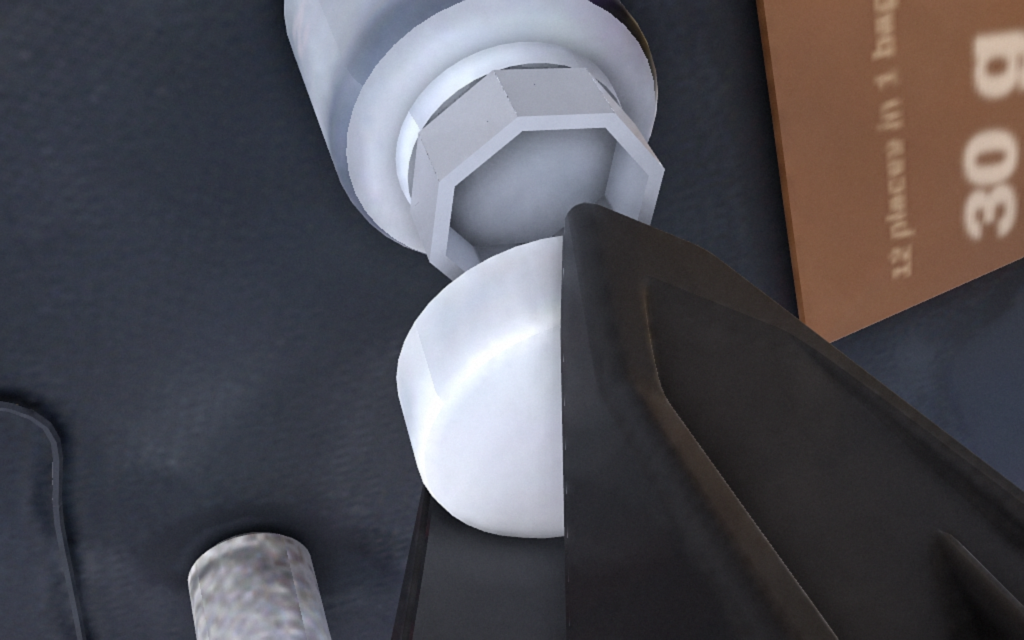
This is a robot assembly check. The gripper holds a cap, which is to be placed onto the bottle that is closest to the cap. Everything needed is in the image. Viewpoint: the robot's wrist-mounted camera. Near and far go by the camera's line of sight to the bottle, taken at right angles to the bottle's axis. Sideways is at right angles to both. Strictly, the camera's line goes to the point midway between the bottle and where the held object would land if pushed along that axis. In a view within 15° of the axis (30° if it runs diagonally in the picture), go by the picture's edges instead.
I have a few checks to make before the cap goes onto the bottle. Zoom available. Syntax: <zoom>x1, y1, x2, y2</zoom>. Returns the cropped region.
<zoom>210, 0, 760, 550</zoom>
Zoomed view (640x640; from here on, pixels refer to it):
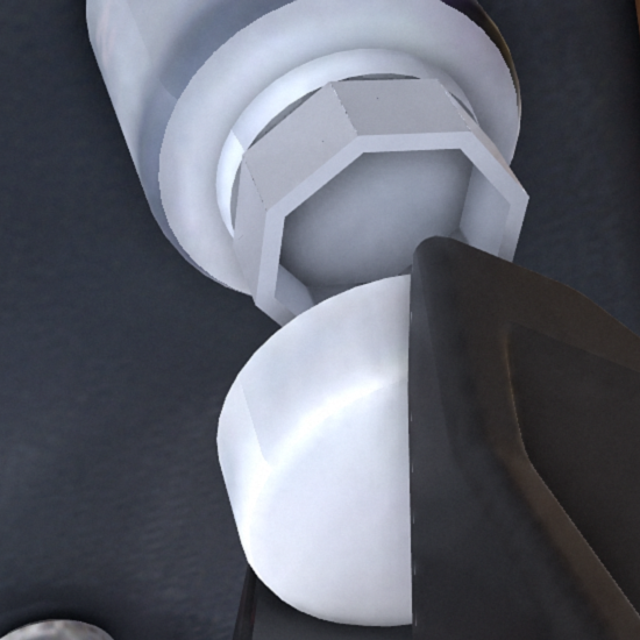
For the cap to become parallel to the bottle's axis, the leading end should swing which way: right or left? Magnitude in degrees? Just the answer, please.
left, 2 deg
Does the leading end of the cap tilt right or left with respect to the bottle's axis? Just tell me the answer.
right
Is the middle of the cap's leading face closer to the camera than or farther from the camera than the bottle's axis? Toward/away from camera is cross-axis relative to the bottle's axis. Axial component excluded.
farther
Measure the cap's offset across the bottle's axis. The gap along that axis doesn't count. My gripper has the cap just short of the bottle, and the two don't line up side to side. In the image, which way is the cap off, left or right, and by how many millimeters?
Left, 4.9 mm
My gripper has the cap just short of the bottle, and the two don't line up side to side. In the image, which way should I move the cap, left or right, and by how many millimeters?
Right, 4.9 mm
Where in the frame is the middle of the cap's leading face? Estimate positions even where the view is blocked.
(393, 402)
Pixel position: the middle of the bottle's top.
(392, 251)
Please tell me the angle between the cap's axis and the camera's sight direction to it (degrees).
47 deg
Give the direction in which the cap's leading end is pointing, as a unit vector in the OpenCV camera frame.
[-0.25, -0.67, 0.70]
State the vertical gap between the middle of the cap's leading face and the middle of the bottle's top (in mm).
7.7 mm
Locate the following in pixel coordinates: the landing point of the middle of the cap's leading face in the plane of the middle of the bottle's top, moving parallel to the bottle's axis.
(362, 336)
